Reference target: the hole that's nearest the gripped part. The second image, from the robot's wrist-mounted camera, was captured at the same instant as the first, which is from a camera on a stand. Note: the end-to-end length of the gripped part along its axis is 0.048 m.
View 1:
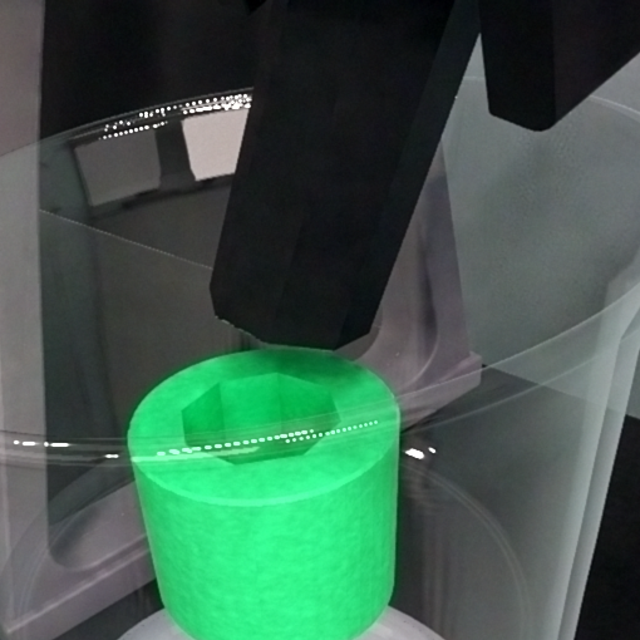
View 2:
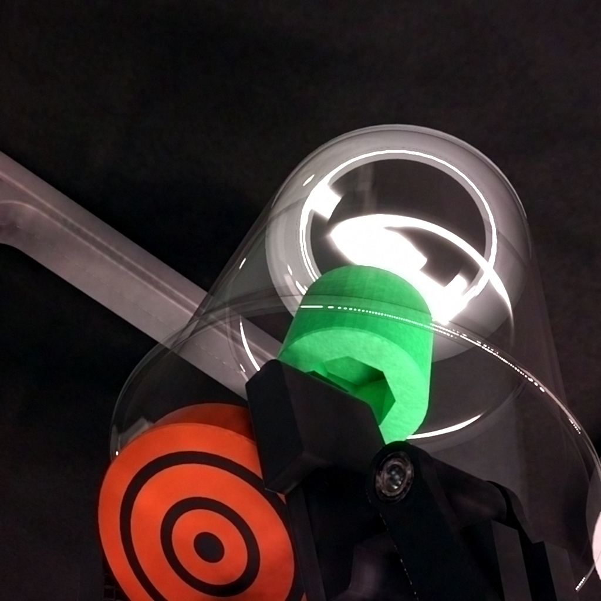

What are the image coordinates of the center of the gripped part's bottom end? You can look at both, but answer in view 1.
(286, 312)
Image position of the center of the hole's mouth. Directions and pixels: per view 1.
(257, 415)
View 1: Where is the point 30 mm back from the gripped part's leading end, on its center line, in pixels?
(359, 61)
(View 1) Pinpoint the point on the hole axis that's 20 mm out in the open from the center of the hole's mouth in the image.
(245, 281)
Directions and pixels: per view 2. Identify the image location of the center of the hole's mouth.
(347, 395)
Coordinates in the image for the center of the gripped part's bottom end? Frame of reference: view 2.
(311, 417)
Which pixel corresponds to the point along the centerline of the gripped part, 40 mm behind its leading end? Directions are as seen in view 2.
(232, 517)
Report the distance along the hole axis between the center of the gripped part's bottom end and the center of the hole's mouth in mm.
12.8 mm
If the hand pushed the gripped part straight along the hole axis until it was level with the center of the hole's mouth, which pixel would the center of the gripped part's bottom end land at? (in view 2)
(322, 380)
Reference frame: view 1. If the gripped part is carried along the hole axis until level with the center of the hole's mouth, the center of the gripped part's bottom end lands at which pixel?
(291, 393)
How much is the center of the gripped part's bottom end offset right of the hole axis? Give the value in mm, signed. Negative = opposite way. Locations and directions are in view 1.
4.8
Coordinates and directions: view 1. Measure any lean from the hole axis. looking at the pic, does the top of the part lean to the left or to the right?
right
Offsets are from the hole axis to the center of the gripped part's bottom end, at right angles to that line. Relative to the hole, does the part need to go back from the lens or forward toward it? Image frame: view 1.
Forward toward the lens, 4.7 mm.
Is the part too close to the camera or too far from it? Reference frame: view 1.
Too far
